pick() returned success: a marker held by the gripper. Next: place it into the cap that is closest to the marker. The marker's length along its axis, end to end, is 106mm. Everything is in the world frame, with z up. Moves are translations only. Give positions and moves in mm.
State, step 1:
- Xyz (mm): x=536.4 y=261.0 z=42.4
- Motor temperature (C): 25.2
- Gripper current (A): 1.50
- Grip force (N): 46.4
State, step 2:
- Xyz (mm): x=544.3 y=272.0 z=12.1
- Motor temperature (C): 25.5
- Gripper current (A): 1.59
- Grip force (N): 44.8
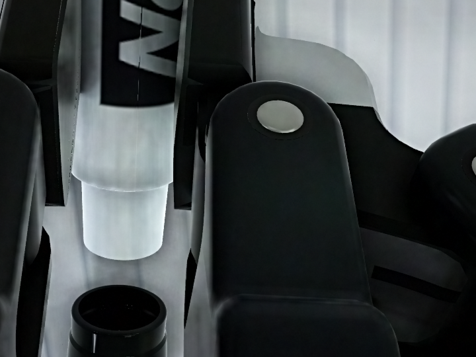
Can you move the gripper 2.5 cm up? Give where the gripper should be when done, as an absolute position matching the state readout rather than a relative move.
x=544.3 y=272.0 z=37.1

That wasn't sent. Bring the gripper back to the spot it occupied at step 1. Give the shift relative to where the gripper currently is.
x=-7.9 y=-11.0 z=30.3
